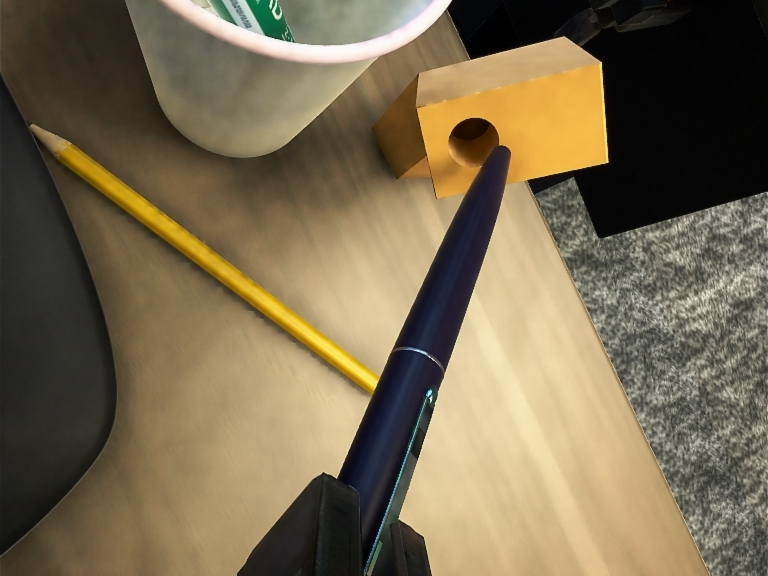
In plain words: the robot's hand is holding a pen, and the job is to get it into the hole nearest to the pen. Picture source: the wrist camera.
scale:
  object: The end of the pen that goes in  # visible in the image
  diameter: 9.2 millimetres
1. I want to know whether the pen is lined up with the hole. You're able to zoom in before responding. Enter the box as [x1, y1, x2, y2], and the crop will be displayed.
[430, 70, 620, 260]
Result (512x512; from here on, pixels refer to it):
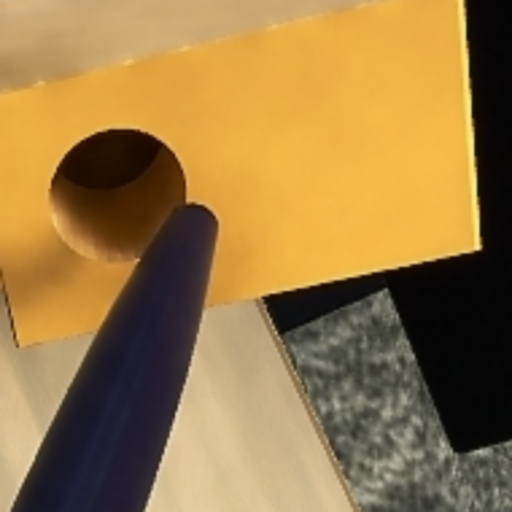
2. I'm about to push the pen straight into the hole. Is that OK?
No. Tilt the pen's back end 21° right and 11° to the near side, pivoting on its leading end. Move the pen 6.2 mm left and 2.7 mm to the near side. Then push it straight in.
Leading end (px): (192, 226)
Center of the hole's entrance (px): (117, 197)
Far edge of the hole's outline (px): (135, 260)
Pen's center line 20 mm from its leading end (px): (142, 351)
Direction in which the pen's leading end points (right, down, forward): [0.35, -0.70, 0.63]
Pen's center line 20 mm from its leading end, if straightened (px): (216, 298)
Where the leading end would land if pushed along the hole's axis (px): (185, 203)
